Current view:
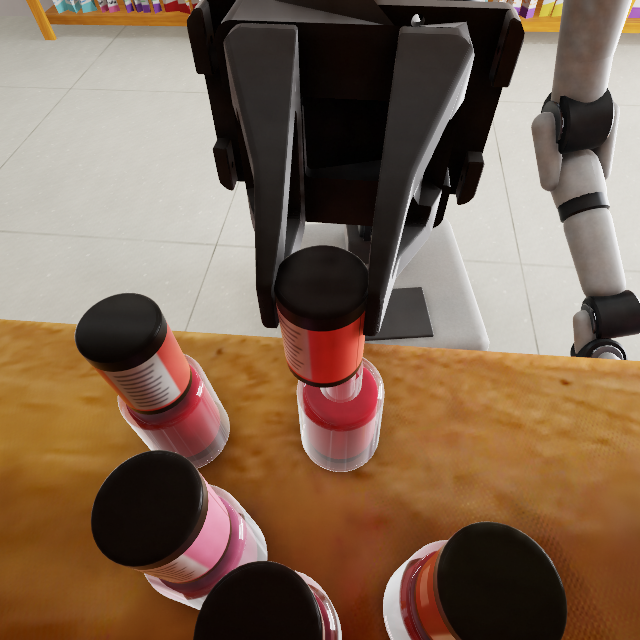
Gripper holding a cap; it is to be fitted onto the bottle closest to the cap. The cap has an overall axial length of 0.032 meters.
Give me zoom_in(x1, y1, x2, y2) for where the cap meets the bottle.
zoom_in(220, 230, 400, 410)
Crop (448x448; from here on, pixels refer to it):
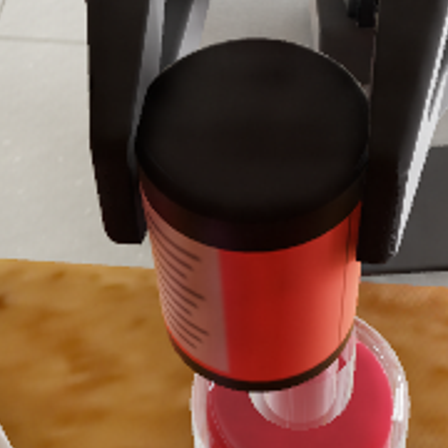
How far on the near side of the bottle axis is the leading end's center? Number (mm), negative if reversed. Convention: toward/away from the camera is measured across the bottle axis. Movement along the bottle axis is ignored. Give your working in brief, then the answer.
Leading end at (259, 307), bottle at (300, 335)
Gap along the axis ≈ 5.1 mm
Pushed straight on, it lands at (260, 330)
Its miss has a component of 5.3 px to the far side
Scale that way ≈ 7.44 px/mm
Offset = 5.3 / 7.44 = 0.7 mm
Answer: -0.7
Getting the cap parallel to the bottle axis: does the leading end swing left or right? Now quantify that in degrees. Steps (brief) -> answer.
Leading end at (259, 307)
30 mm back along its center line: (253, 131)
If it were straight, that would be at (251, 133)
The difference has a component of 2.2 px right
At about 10.97 px/mm, that's 2.2 / 10.97 = 0.2 mm
Its back end leans asin(0.2 / 30) = 0° that way
Answer: 0°
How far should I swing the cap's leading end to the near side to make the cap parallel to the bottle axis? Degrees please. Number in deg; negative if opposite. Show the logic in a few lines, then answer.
Leading end at (259, 307)
30 mm back along its center line: (253, 131)
If it were straight, that would be at (251, 133)
The difference has a component of 2.3 px to the far side
At about 8.33 px/mm, that's 2.3 / 8.33 = 0.3 mm
Its back end leans asin(0.3 / 30) = 1° that way, so its leading end points to the near side
Answer: -1
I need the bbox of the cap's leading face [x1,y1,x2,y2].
[163, 230, 354, 392]
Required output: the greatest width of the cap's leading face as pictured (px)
191 px
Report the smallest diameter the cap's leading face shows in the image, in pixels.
162 px
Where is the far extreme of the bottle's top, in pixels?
(299, 287)
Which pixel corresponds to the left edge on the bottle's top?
(243, 336)
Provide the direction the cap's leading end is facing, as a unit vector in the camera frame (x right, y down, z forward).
[0.02, 0.60, 0.80]
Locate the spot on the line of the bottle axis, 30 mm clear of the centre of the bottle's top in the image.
(302, 173)
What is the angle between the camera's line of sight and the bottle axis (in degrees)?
30°
